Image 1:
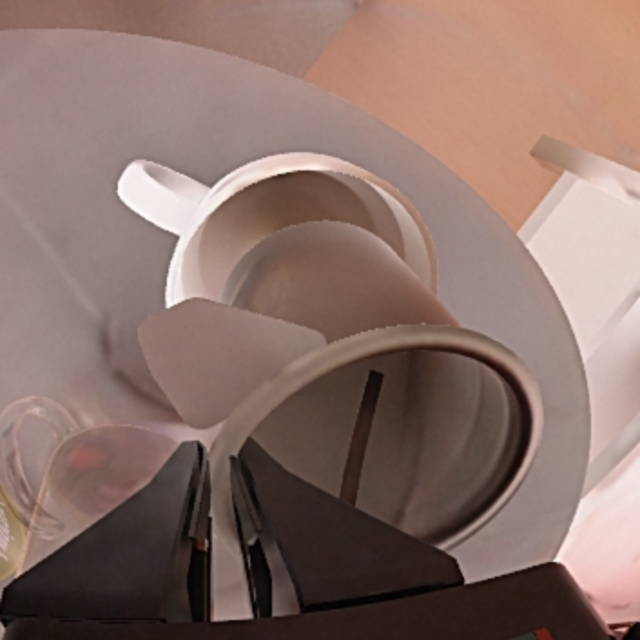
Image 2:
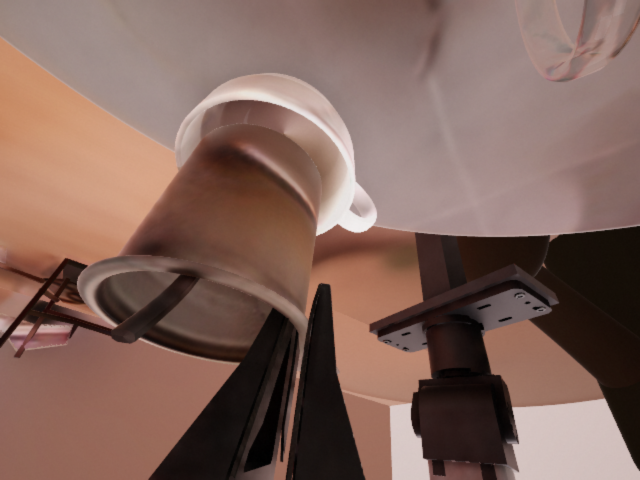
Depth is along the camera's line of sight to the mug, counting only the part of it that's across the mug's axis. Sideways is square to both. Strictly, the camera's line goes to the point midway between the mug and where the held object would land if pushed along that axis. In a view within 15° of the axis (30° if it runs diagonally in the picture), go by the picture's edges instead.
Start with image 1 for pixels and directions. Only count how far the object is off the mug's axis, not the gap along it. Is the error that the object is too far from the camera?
Yes

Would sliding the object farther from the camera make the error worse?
Yes

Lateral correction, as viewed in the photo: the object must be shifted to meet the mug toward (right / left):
Left

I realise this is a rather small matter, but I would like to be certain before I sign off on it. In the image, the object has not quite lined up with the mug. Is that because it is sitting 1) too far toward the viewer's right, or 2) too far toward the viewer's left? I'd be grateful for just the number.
1

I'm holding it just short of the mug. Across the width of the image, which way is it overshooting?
To the right.
